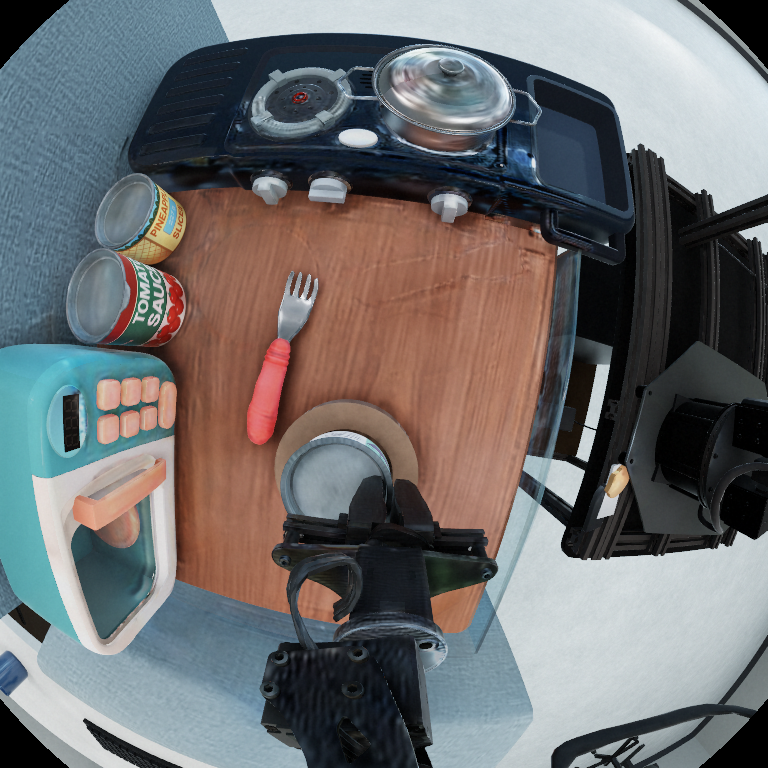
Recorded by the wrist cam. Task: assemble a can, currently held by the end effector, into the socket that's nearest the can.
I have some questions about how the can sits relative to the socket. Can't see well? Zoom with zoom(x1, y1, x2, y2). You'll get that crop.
zoom(280, 390, 440, 550)
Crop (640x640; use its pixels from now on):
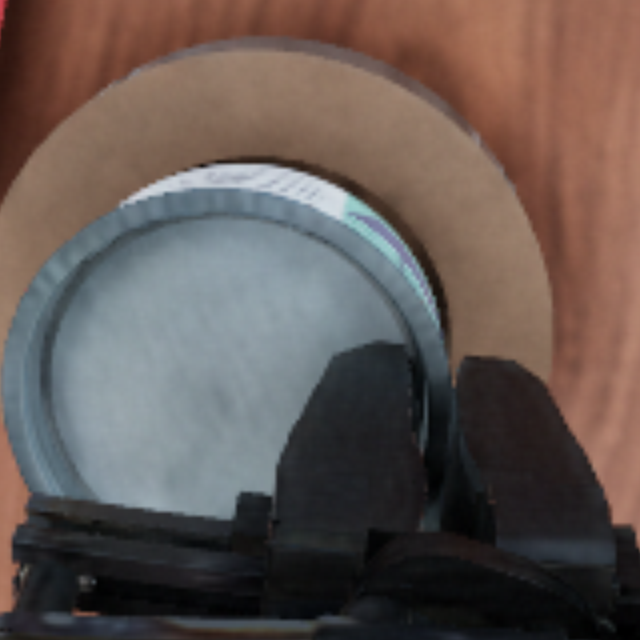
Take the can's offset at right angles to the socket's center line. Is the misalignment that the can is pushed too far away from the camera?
No
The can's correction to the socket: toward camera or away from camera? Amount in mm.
Away from camera, 4 mm.
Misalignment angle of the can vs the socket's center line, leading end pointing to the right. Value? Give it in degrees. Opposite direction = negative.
1.8
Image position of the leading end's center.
[246, 353]
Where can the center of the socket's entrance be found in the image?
[260, 341]
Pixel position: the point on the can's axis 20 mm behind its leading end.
[232, 389]
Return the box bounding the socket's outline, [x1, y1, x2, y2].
[74, 156, 451, 511]
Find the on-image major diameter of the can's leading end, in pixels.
389 px
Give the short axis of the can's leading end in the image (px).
363 px
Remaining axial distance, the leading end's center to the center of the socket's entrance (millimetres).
19 mm
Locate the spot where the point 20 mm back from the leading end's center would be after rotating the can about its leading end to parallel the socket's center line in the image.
[234, 396]
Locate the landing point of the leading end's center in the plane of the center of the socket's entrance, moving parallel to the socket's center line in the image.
[256, 319]
